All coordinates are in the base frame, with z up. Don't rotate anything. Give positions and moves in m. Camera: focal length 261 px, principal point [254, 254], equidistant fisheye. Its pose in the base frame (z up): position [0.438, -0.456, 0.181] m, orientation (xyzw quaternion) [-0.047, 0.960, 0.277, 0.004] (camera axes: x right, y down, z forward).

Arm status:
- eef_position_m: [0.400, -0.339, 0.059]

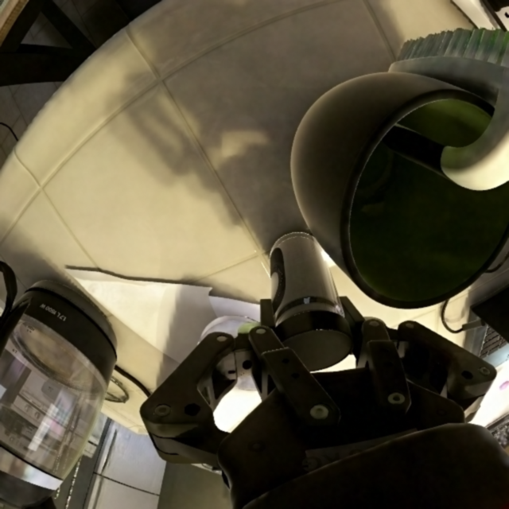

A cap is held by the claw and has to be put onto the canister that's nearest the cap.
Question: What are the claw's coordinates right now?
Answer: [0.400, -0.339, 0.059]
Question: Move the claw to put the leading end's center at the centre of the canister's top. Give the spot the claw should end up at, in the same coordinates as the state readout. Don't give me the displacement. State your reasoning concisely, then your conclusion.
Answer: Now at [0.400, -0.339, 0.059]
Move by [0.000, 0.000, -0.007]
x: 0.400 + 0.000 = 0.400
y: -0.339 + 0.000 = -0.339
z: 0.059 - 0.007 = 0.052
Answer: [0.400, -0.339, 0.052]
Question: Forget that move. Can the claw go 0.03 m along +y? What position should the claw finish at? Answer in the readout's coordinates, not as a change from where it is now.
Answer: [0.400, -0.309, 0.059]
